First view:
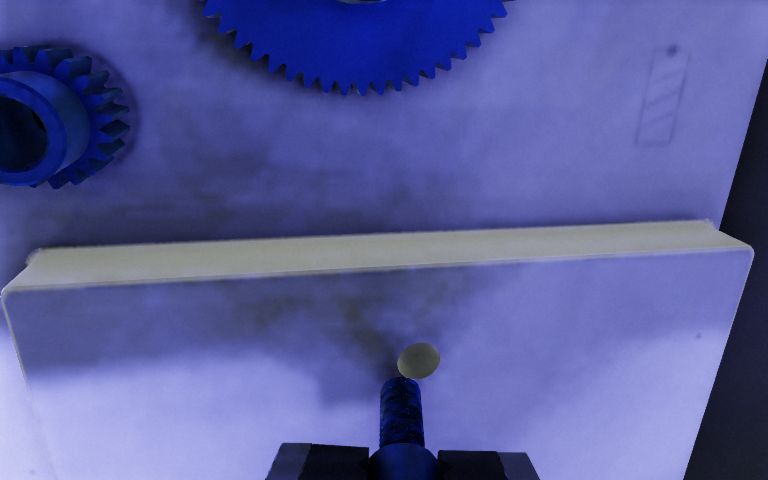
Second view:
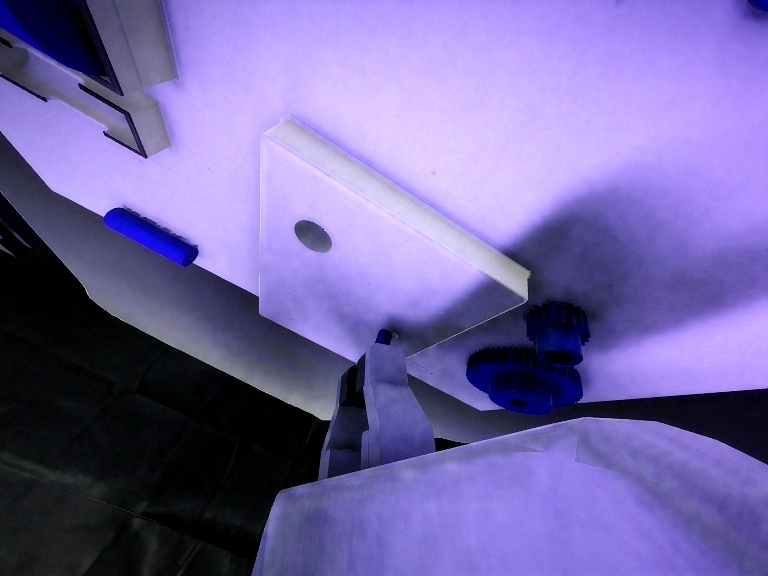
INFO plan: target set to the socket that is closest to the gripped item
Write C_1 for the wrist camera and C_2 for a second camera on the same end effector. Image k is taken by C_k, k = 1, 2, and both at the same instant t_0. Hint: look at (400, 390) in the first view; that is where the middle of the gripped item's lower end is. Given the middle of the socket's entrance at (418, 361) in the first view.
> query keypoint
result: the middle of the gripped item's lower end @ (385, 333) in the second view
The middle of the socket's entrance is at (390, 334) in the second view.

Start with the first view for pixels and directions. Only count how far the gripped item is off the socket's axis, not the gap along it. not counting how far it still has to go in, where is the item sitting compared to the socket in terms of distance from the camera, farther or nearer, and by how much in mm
farther, 2.7 mm

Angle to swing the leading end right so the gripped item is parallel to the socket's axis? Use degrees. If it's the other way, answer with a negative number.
-11

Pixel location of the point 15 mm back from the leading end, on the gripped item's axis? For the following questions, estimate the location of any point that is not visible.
(401, 447)

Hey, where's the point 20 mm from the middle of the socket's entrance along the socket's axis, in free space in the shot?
(444, 429)

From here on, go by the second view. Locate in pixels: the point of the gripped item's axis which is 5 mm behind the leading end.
(383, 340)

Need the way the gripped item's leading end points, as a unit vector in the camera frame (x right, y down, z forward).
[0.26, -0.64, 0.72]

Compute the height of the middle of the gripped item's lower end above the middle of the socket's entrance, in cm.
0.36 cm

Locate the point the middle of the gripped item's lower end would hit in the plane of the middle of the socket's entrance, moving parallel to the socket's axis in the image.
(387, 328)

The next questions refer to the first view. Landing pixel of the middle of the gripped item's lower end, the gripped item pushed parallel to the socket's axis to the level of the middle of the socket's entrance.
(397, 380)
